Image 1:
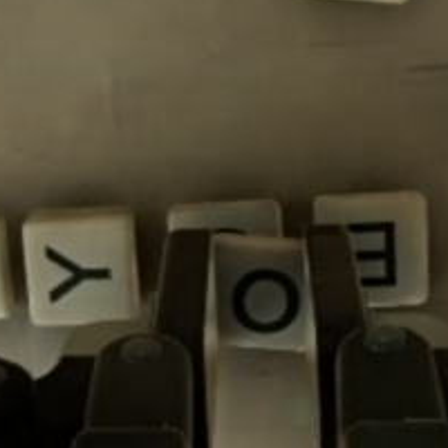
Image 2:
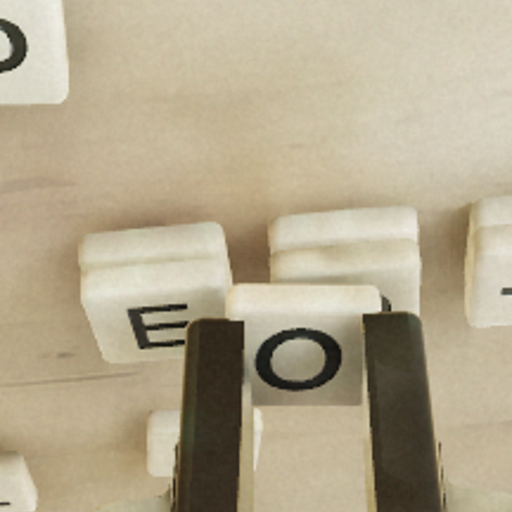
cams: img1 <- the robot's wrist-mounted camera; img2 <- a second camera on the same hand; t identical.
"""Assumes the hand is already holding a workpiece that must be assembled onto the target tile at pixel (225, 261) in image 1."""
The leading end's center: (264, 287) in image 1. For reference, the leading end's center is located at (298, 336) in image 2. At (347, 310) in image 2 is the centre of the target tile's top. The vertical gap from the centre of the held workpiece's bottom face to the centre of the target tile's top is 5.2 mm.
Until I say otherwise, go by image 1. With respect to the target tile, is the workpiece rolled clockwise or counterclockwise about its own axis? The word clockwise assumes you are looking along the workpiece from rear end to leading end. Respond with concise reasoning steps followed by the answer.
Across its leading end, its midline runs from (207, 282) to (322, 292)
Matched to the target tile, that would run from (207, 290) to (322, 284)
So it's rolled about 8° clockwise
Answer: clockwise

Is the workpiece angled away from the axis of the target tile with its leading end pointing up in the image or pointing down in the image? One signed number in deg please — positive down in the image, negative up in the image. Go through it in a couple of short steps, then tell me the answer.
Leading end at (264, 287)
10 mm back along its center line: (263, 317)
If it were straight, that would be at (262, 303)
The difference has a component of 14.4 px down in the image
At about 6.15 px/mm, that's 14.4 / 6.15 = 2.3 mm
Its rear end leans asin(2.3 / 10) = 13° that way, so its leading end points up in the image
Answer: -13

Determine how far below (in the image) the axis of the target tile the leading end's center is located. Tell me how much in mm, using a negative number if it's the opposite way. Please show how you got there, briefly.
Leading end at (264, 287), target tile at (225, 261)
Gap along the axis ≈ 5.2 mm
Pushed straight on, it lands at (266, 279)
Its miss has a component of 18.1 px down in the image
Scale that way ≈ 5.74 px/mm
Offset = 18.1 / 5.74 = 3.2 mm
Answer: 3.2

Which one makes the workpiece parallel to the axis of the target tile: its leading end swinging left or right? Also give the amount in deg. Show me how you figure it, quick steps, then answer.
Leading end at (264, 287)
10 mm back along its center line: (263, 317)
If it were straight, that would be at (262, 303)
The difference has a component of 0.9 px right
At about 6.39 px/mm, that's 0.9 / 6.39 = 0.1 mm
Its rear end leans asin(0.1 / 10) = 1° that way, so its leading end points left
Answer: right, 1°

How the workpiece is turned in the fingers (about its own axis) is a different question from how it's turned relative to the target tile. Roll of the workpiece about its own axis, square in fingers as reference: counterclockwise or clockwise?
clockwise

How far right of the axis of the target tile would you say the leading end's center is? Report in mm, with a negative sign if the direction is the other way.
6.9

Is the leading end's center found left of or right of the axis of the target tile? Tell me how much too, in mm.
right, 6.9 mm
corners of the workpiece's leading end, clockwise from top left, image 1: (210, 231), (328, 240), (316, 341), (204, 332)
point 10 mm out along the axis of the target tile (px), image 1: (220, 275)
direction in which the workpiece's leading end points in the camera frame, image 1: [0.03, -0.37, 0.93]
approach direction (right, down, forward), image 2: [-0.04, -0.89, 0.45]
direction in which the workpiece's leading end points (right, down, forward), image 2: [-0.01, -0.76, 0.64]
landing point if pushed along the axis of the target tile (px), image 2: (295, 301)
